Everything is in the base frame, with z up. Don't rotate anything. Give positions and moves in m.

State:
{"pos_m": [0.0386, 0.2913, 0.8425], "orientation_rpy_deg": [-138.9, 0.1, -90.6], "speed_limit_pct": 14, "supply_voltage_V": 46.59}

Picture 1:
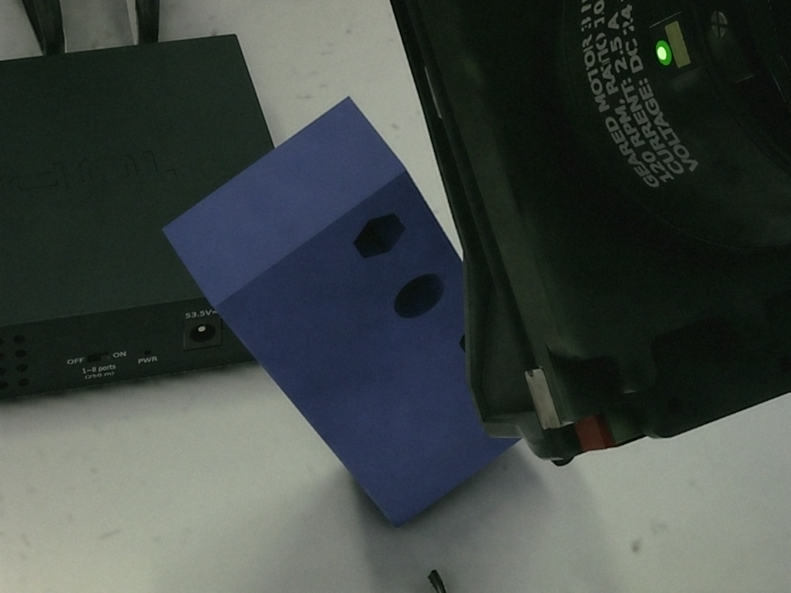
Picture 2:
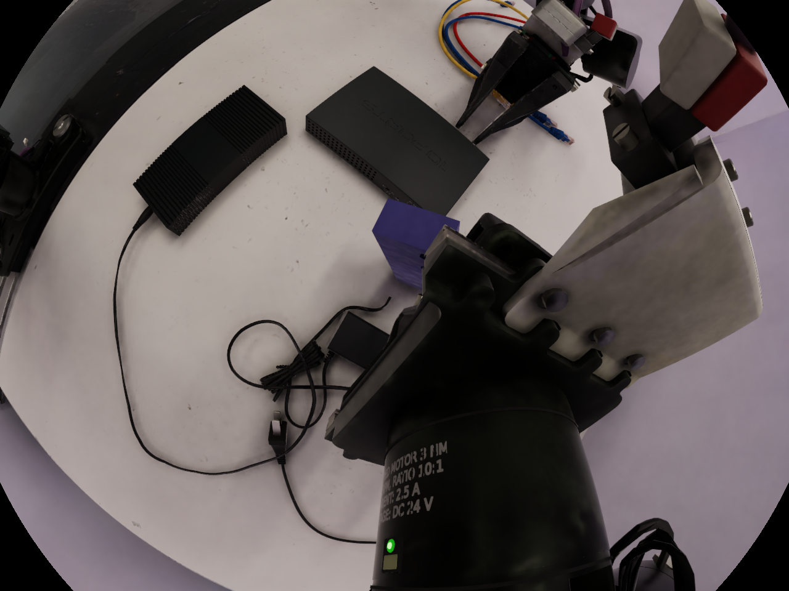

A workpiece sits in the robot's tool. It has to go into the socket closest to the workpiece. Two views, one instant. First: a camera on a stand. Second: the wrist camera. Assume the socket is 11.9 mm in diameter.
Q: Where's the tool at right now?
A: [0.0386, 0.2913, 0.8425]
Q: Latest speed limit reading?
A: 14%
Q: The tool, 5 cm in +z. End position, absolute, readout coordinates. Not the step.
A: [0.0386, 0.2913, 0.8925]
